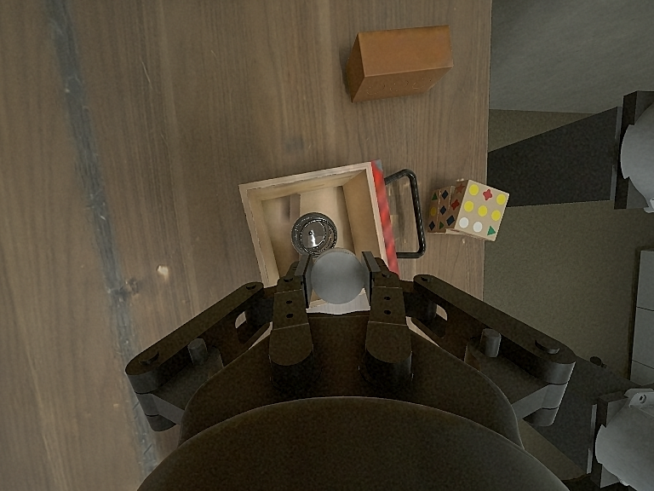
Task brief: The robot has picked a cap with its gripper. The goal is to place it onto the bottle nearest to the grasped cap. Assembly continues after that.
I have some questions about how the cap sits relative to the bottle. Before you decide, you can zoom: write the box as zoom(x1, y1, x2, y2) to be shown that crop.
zoom(240, 190, 400, 350)
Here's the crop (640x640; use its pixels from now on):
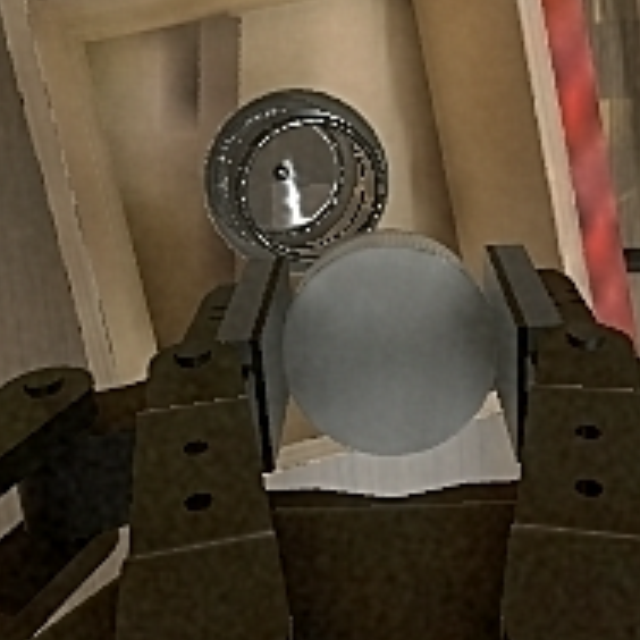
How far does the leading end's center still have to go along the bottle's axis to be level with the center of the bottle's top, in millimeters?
Can't tell exactly from nearly end-on: about 25 to 45 mm. A look from the side would help.
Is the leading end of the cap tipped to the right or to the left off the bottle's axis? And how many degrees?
Right, 12°
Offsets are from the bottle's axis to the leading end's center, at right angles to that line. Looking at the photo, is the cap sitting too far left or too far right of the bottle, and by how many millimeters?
Too far right, 10 mm
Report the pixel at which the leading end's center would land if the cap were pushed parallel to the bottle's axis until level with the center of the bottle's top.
(359,294)
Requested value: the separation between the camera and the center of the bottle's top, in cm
19.0 cm
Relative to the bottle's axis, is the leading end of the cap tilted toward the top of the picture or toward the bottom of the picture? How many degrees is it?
Up, 1°
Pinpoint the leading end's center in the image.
(388,325)
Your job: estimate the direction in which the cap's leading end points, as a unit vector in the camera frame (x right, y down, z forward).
[0.04, -0.12, 0.99]
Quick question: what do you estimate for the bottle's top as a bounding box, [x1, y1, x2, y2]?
[236, 115, 386, 265]
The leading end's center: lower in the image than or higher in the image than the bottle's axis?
Lower
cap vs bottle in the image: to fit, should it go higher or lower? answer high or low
high
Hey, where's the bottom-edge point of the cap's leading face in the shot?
(387,420)
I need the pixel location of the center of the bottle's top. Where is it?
(312,190)
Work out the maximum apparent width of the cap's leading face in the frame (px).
197 px
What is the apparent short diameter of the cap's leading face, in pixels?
190 px
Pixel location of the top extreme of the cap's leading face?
(388,228)
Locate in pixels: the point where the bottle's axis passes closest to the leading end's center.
(333,202)
